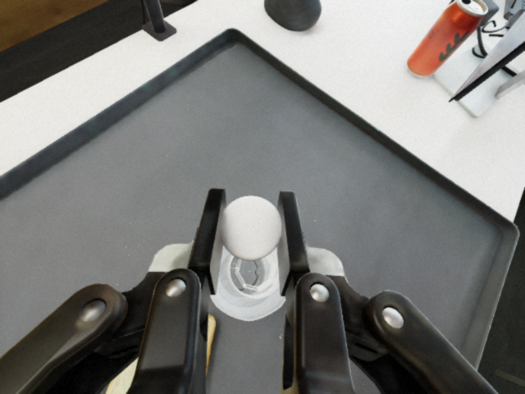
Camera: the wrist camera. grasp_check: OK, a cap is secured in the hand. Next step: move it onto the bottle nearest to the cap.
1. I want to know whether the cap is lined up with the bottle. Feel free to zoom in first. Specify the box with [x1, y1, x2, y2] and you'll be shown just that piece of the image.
[160, 200, 320, 360]
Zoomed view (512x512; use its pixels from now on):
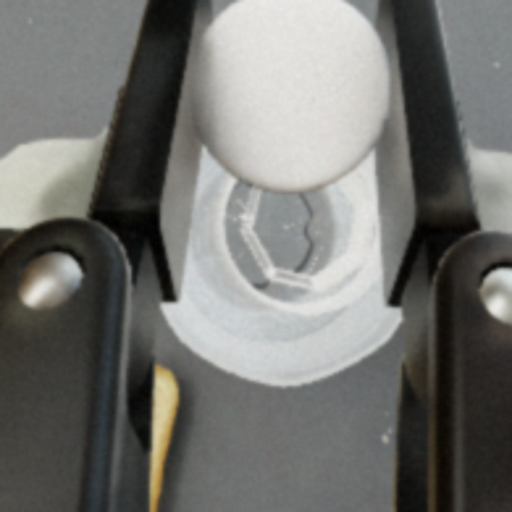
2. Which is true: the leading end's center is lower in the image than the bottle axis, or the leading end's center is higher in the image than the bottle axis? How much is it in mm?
Higher, 16.4 mm
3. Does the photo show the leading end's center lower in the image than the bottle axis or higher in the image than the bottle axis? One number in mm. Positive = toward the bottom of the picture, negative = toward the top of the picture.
-16.4
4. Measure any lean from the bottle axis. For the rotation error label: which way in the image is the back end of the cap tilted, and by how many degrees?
Left, 3°
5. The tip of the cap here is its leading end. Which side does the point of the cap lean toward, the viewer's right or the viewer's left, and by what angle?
The viewer's right, 3°
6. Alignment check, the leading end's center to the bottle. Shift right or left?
Right
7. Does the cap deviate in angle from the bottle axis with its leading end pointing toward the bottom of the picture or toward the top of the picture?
Up
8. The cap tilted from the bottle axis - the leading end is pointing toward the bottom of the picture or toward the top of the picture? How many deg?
Up, 7 degrees
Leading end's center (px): (289, 95)
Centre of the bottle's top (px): (311, 217)
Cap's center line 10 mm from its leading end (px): (290, 89)
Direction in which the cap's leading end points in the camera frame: [-0.07, 0.23, 0.97]
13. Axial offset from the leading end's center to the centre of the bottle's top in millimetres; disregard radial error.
Can't tell exactly when looking along the axis: about 3 to 15 mm. A look from the side would settle it.
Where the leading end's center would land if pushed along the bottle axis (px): (283, 111)
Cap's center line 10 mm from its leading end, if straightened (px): (295, 80)
